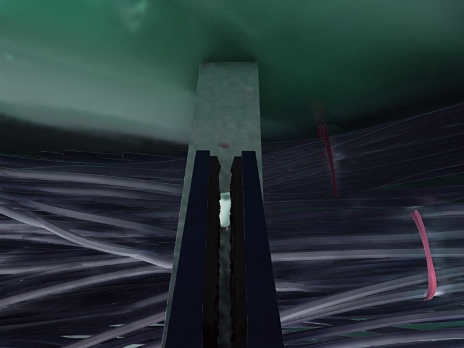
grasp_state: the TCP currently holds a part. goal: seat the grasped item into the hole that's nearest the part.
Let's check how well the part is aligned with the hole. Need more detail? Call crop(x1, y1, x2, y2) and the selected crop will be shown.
crop(170, 160, 270, 260)
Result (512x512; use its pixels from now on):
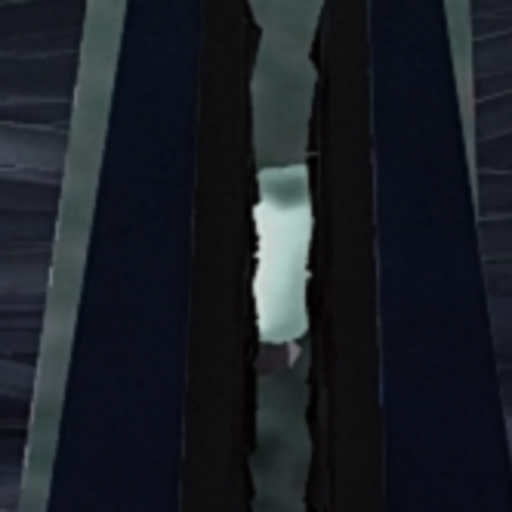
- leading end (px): [277, 342]
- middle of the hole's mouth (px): [259, 356]
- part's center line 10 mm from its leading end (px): [281, 226]
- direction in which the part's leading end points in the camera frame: [-0.04, 0.73, 0.68]
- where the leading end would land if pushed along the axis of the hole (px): [278, 357]

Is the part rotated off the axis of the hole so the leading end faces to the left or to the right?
left

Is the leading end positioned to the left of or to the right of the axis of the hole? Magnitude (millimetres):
1.1 mm right

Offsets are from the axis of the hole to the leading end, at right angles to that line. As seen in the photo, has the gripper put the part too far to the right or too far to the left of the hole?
It has put it too far to the right.

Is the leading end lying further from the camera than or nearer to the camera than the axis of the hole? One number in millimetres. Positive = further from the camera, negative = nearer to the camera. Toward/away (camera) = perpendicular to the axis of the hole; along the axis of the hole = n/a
-0.2
